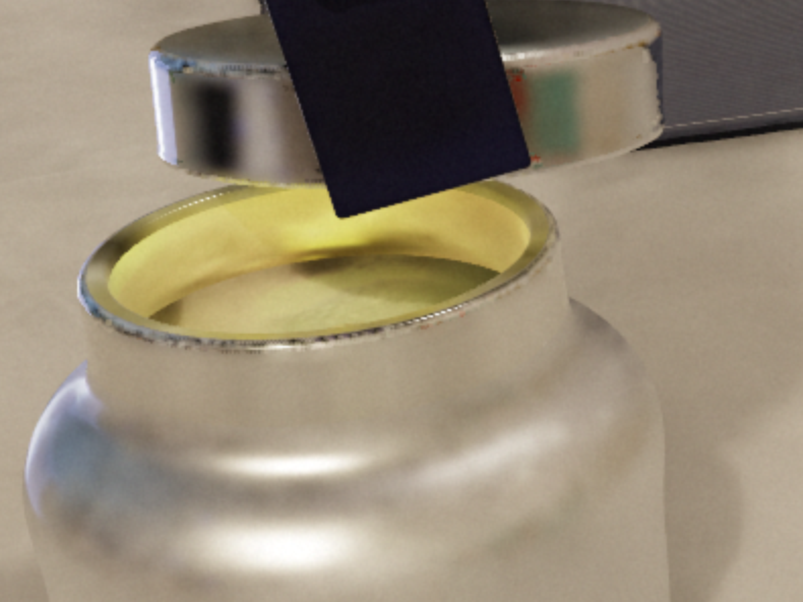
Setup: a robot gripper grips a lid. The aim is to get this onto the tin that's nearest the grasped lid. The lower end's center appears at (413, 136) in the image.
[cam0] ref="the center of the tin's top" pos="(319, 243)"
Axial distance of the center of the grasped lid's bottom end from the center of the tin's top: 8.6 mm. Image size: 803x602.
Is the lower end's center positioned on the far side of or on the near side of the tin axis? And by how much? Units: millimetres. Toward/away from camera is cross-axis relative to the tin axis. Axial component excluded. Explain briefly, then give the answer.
Lower end at (413, 136), tin at (319, 243)
Gap along the axis ≈ 8.6 mm
Pushed straight on, it lands at (420, 200)
Its miss has a component of 31.8 px to the far side
Scale that way ≈ 2.75 px/mm
Offset = 31.8 / 2.75 = 11.6 mm
=> far side, 11.6 mm
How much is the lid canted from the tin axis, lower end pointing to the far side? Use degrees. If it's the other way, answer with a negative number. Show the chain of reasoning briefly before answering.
If it were straight, the lid would be seen about 72° from end-on
It's seen about 80° from end-on
Its rear end leans 80 - 72 = 8° to the far side, so its lower end points to the near side
=> -8
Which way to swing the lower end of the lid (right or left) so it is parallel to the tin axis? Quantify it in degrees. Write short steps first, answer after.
Lower end at (413, 136)
10 mm back along its center line: (408, 56)
If it were straight, that would be at (405, 58)
The difference has a component of 3.5 px right
At about 8.05 px/mm, that's 3.5 / 8.05 = 0.4 mm
Its rear end leans asin(0.4 / 10) = 2° that way, so its lower end points left
=> right, 2°
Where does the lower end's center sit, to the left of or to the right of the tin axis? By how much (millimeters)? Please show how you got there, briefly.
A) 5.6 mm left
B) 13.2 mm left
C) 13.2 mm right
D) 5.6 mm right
Lower end at (413, 136), tin at (319, 243)
Gap along the axis ≈ 8.6 mm
Pushed straight on, it lands at (420, 200)
Its miss has a component of 105.6 px right
Scale that way ≈ 7.99 px/mm
Offset = 105.6 / 7.99 = 13.2 mm
=> C
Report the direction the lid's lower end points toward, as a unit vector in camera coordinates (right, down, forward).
[0.04, 0.94, 0.34]
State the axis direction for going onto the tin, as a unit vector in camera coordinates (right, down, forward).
[0.07, 0.89, 0.46]
